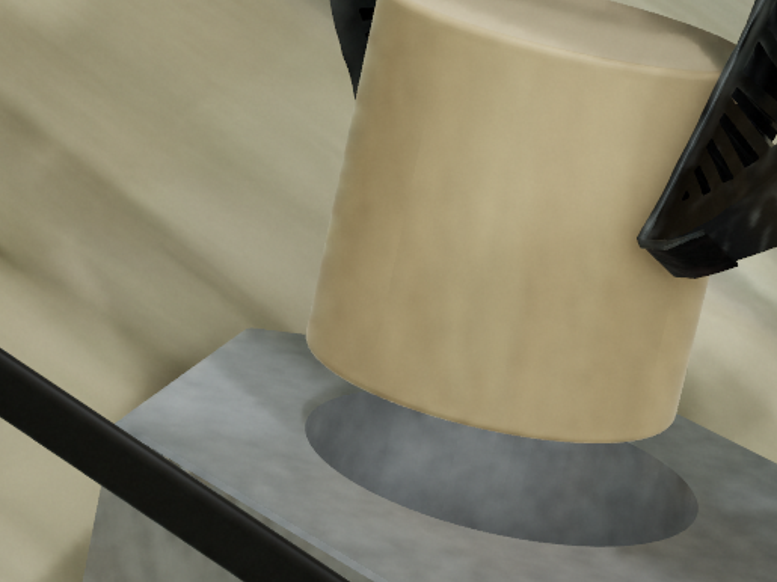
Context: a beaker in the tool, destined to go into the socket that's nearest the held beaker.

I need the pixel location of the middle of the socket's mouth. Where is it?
x=502, y=464
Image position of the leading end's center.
x=489, y=377
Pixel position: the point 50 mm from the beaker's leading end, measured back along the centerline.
x=561, y=64
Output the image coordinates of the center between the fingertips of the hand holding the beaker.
x=496, y=154
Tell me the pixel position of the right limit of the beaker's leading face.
x=674, y=420
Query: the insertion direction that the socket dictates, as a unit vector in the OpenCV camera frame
[-0.21, 0.94, 0.28]
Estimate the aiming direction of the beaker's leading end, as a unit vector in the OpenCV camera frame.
[-0.21, 0.95, 0.24]
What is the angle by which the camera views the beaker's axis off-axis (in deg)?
74°
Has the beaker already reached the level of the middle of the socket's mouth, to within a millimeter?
No
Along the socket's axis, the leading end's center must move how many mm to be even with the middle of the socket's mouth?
11.9 mm
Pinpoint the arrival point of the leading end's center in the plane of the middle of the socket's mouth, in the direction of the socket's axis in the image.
x=473, y=449
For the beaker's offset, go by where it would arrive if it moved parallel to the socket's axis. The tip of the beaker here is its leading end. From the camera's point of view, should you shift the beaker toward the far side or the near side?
The near side
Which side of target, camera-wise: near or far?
Far.
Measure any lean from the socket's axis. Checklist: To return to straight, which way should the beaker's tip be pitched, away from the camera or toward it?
The tip should be pitched 2° away from the camera.
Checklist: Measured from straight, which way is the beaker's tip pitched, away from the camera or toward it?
The tip is pitched 2° toward the camera.
